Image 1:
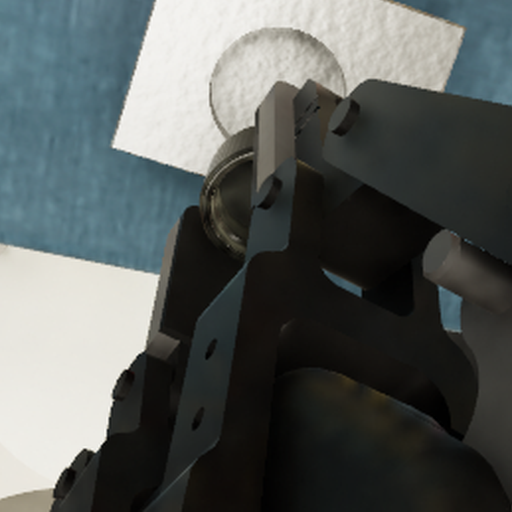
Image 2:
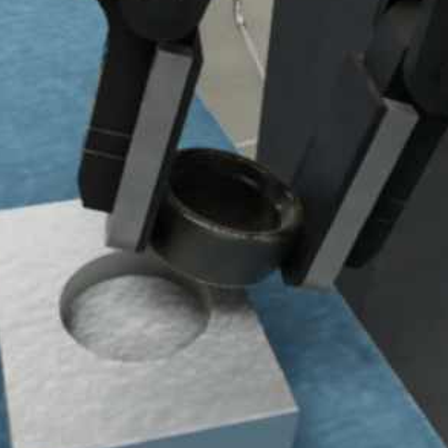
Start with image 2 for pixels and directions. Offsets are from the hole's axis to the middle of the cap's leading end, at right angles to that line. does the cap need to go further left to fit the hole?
yes
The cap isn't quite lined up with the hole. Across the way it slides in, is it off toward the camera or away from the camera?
away
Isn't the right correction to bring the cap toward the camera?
Yes
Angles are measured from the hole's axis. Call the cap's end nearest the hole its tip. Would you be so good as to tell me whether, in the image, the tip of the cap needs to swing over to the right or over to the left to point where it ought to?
It needs to swing 14° over to the right.
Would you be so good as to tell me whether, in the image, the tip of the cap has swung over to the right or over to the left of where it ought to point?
It has swung 14° over to the left.
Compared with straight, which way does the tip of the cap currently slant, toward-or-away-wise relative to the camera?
Toward the camera
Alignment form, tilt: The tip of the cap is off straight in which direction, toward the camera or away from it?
The tip is off straight by 6° toward the camera.
